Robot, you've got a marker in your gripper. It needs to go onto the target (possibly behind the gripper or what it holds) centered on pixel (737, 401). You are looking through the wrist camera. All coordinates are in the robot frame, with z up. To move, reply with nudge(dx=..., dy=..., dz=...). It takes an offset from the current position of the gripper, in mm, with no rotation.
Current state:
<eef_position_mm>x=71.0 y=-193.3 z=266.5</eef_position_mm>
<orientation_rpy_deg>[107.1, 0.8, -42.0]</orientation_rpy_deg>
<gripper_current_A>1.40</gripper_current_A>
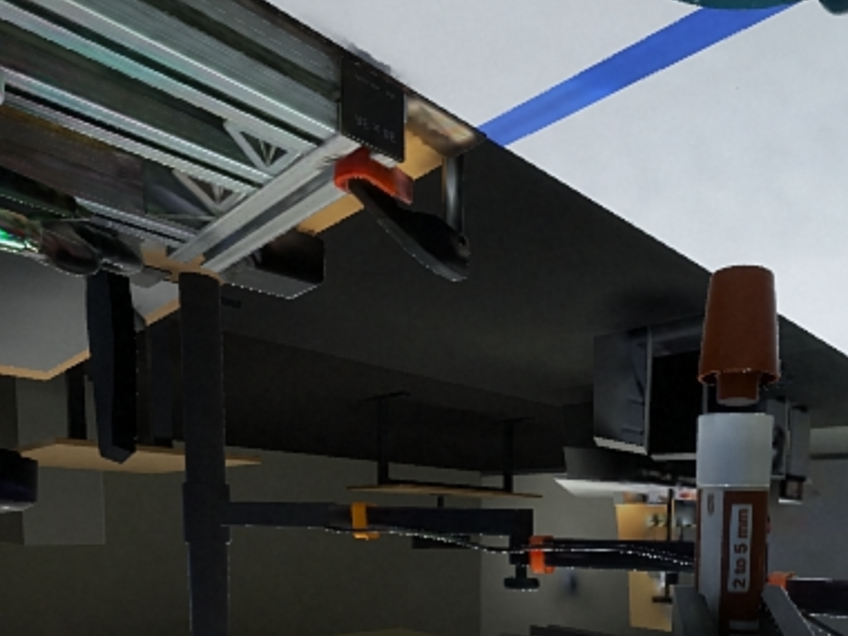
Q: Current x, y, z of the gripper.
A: x=71.0 y=-193.3 z=266.5
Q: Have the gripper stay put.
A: nudge(dx=0.0, dy=0.0, dz=0.0)
